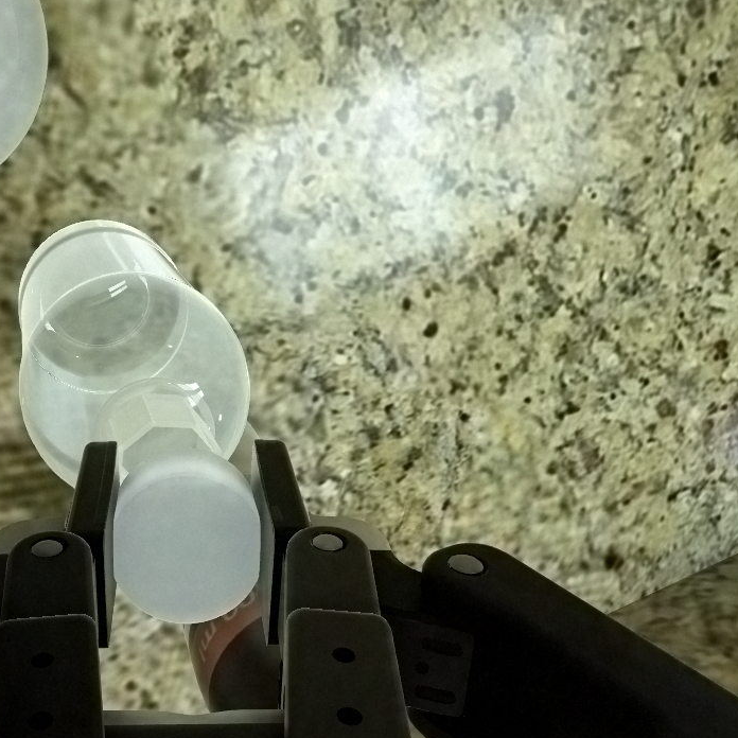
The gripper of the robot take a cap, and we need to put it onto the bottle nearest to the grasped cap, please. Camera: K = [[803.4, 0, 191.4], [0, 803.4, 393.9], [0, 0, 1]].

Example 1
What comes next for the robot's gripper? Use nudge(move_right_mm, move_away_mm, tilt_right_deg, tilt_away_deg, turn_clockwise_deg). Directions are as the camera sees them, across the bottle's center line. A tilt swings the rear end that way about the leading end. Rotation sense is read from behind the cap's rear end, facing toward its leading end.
nudge(0.3, -6.3, 6, 13, 0)
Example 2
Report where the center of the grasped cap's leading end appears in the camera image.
(185,517)
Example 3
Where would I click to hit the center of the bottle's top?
(168,470)
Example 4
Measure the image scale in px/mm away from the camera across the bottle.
4.3
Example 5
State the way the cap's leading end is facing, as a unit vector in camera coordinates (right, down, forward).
[-0.03, -0.18, 0.98]
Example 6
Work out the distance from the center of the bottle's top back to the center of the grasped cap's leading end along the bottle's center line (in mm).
10
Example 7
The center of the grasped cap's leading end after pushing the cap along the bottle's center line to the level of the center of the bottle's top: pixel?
(176,495)
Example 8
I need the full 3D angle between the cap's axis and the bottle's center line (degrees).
14
